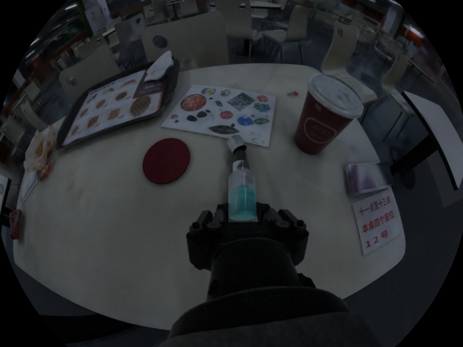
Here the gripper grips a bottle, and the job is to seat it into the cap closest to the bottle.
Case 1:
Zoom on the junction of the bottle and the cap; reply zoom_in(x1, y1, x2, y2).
zoom_in(210, 100, 310, 200)
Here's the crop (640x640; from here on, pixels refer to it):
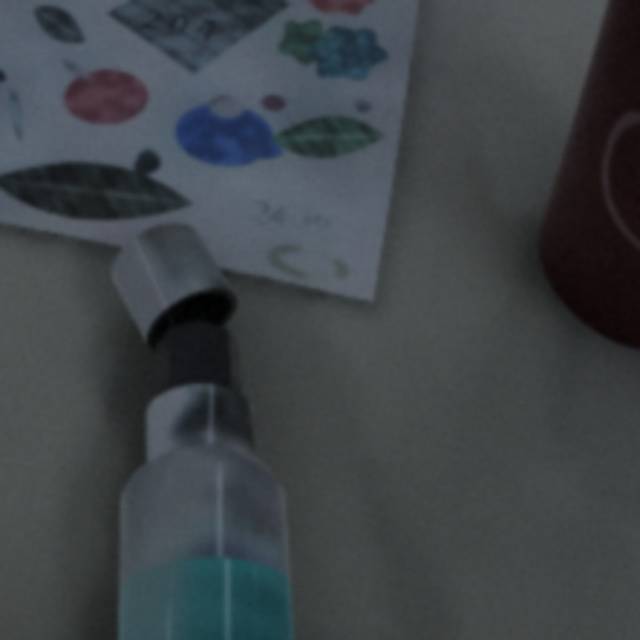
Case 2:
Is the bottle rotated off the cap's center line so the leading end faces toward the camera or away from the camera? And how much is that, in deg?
13° away
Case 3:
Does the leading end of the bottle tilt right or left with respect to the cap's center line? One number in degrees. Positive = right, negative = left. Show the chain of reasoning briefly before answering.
Leading end at (197, 345)
50 mm back along its center line: (203, 530)
If it were straight, that would be at (293, 519)
The difference has a component of 82.8 px left
At about 4.5 px/mm, that's 82.8 / 4.5 = 18.4 mm
Its back end leans asin(18.4 / 50) = 22° that way, so its leading end points right
Answer: 22
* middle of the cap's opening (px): (192, 321)
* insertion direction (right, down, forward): [-0.41, -0.83, 0.38]
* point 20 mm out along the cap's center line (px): (228, 385)
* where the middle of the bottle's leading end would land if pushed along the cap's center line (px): (185, 323)
